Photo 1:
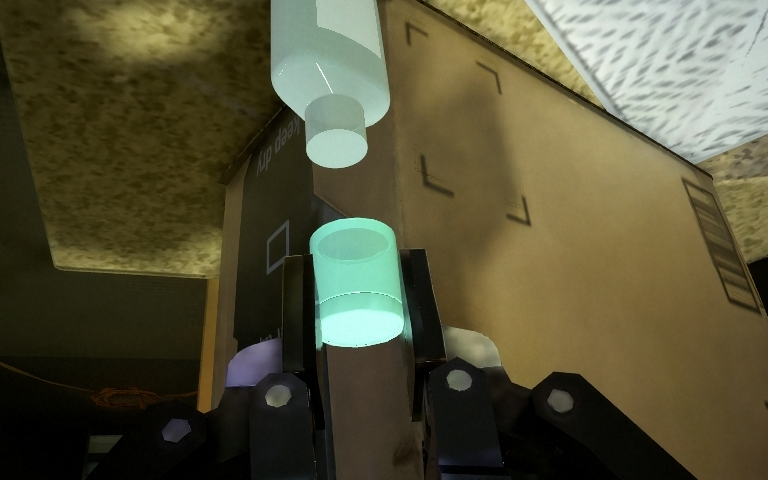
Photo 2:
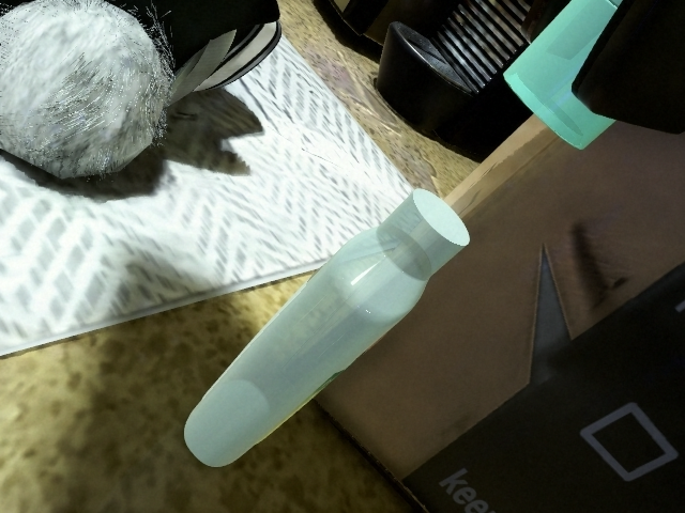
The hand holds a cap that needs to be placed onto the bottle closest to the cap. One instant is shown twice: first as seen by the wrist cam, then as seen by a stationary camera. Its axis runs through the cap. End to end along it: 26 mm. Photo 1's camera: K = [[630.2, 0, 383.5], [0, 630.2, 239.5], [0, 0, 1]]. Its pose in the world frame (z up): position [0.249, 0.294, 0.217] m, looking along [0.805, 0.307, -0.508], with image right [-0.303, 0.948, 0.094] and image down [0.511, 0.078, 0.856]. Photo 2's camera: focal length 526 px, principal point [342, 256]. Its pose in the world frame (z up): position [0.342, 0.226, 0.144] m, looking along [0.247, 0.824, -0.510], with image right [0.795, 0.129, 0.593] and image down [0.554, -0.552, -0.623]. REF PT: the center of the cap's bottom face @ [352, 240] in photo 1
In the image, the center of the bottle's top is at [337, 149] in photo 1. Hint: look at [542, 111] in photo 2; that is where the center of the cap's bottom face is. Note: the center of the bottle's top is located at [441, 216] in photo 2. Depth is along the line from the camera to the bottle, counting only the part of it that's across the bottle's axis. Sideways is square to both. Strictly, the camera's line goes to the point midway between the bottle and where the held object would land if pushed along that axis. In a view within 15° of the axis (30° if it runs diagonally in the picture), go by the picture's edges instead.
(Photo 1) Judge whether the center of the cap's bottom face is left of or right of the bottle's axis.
Right
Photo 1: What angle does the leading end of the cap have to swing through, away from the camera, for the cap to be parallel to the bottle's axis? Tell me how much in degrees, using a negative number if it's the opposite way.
-0.3
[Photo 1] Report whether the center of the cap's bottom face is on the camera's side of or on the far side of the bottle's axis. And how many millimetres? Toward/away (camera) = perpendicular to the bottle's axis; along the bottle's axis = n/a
Far side, 0.4 mm
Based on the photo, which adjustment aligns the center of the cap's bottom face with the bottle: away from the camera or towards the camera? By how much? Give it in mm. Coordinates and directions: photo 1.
Towards, 0.4 mm
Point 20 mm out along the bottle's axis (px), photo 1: [341, 207]
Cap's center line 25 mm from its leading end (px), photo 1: [359, 328]
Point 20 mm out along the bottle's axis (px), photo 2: [506, 153]
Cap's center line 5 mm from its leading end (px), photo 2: [561, 92]
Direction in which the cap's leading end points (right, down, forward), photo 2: [-0.59, 0.62, 0.52]
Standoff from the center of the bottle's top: 30.4 mm
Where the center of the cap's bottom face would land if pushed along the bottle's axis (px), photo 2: [440, 210]
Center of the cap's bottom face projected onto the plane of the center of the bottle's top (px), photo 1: [345, 149]
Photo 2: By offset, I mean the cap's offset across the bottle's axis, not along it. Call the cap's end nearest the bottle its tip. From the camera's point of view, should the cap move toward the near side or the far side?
Toward the near side.
